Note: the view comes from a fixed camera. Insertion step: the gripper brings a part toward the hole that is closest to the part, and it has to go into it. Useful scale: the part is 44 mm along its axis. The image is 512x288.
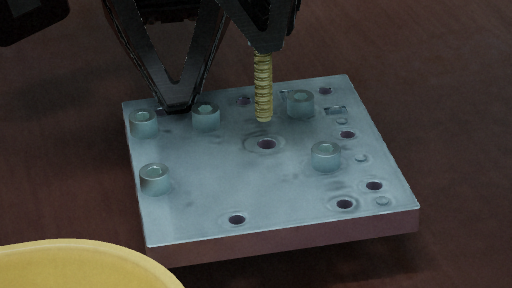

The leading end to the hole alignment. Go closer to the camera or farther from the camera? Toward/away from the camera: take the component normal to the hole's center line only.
closer
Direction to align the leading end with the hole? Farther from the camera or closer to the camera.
closer
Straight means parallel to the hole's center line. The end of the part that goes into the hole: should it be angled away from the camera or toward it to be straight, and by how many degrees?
Away from the camera, 6°
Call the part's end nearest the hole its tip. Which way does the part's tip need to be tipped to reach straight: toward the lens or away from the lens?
Away from the lens, by 6°.
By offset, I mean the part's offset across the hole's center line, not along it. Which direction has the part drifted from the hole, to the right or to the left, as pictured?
It has drifted to the left.
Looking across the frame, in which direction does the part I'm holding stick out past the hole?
To the left.
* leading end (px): [263, 118]
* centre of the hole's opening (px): [267, 143]
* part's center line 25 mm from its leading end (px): [263, 66]
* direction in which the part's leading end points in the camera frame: [0.02, 0.89, 0.45]
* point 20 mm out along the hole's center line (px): [266, 104]
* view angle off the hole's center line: 57 degrees
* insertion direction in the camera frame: [0.03, 0.84, 0.55]
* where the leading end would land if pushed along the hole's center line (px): [264, 133]
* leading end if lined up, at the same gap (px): [266, 128]
